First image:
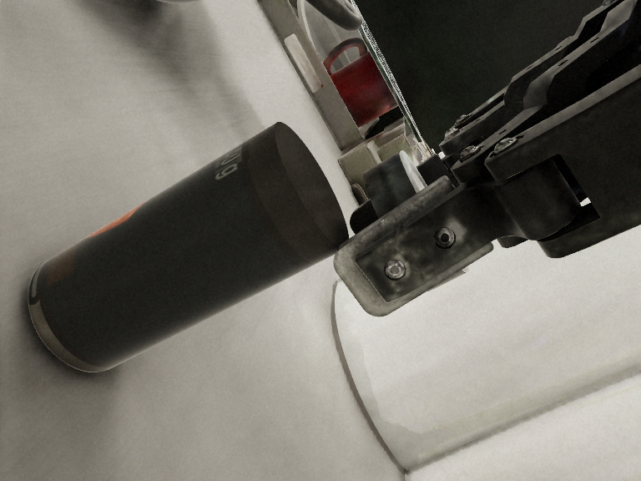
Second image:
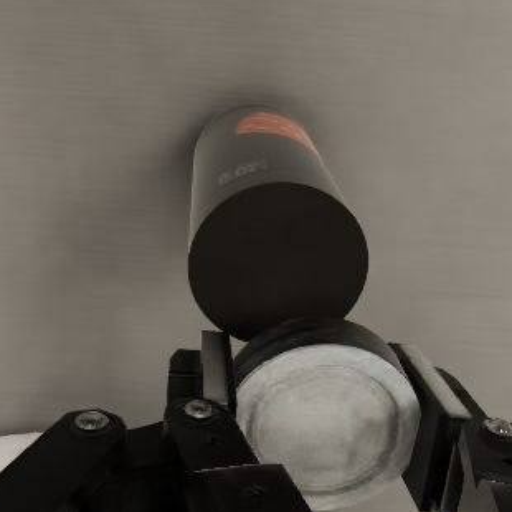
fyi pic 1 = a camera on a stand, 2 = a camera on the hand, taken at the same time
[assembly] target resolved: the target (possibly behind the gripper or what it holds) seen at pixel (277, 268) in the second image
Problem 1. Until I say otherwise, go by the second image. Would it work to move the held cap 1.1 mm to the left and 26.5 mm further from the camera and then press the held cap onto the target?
No. That move goes the wrong way. Move the held cap 1.1 mm to the left and 26.5 mm nearer to the camera. Then guide it straight on.
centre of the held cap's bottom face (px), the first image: x=397, y=230
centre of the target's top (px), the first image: x=313, y=185
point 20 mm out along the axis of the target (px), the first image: x=376, y=150
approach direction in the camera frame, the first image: [-0.86, 0.45, 0.27]
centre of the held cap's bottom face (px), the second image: x=312, y=398
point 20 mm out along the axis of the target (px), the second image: x=286, y=310
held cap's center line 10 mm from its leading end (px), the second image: x=320, y=425
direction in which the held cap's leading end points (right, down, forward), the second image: [0.02, -0.39, 0.92]
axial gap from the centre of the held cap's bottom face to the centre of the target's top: 13.0 mm
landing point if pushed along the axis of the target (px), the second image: x=305, y=366
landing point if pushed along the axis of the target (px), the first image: x=359, y=250
